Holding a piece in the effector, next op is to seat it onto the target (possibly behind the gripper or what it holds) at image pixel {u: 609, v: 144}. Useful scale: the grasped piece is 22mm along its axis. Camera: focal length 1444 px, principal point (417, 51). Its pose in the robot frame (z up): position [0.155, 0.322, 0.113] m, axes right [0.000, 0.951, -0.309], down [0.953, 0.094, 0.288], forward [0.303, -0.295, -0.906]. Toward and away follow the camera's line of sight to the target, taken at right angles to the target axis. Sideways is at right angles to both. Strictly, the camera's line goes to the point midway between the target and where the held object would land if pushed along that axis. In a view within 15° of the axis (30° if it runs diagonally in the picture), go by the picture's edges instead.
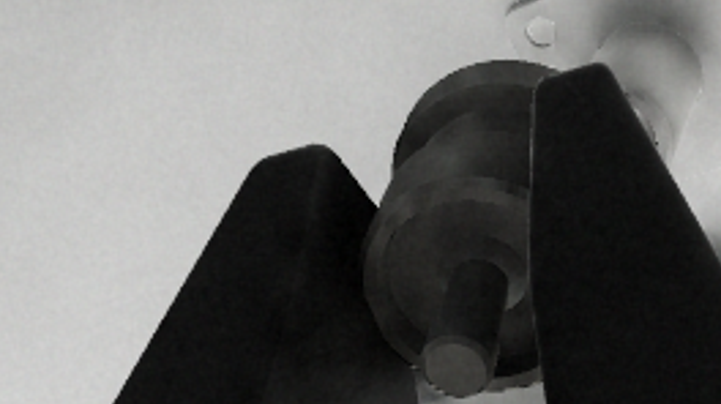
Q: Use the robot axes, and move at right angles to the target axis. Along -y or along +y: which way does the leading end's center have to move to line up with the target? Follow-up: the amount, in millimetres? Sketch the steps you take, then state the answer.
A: Move right ≈ 4.6 mm, along [0.46, 0.89, 0.00]
Move to the far side ≈ -1.4 mm, along [0.89, -0.46, 0.00]
y: 4.6 × 0.89 + -1.4 × -0.46 = 4.7 mm
So: +y, 4.7 mm
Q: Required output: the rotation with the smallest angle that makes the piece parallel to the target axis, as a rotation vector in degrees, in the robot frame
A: [7, -5, 0]
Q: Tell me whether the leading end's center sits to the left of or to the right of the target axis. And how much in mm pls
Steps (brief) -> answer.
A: Leading end at (513, 163), target at (609, 144)
Gap along the axis ≈ 7.3 mm
Pushed straight on, it lands at (540, 124)
Its miss has a component of 69.2 px left
Scale that way ≈ 15.04 px/mm
Offset = 69.2 / 15.04 = 4.6 mm
So: Left, 4.6 mm
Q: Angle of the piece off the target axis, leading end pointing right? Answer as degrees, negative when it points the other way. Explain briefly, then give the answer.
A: Leading end at (513, 163)
20 mm back along its center line: (463, 343)
If it were straight, that would be at (414, 305)
The difference has a component of 61.1 px right
At about 20.03 px/mm, that's 61.1 / 20.03 = 3.1 mm
Its rear end leans asin(3.1 / 20) = 9° that way, so its leading end points left
So: -9
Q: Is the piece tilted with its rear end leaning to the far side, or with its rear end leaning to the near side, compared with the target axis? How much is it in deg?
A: Far side, 1 degree
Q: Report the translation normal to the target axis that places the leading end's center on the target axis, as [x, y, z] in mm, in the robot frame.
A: [0.9, 4.7, 0.0]
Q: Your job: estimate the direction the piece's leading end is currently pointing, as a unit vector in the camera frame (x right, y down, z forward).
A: [0.19, -0.38, 0.90]
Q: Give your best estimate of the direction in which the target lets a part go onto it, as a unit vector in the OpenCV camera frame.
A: [0.31, -0.29, 0.91]
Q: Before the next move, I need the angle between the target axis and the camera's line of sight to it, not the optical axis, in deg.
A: 23 degrees
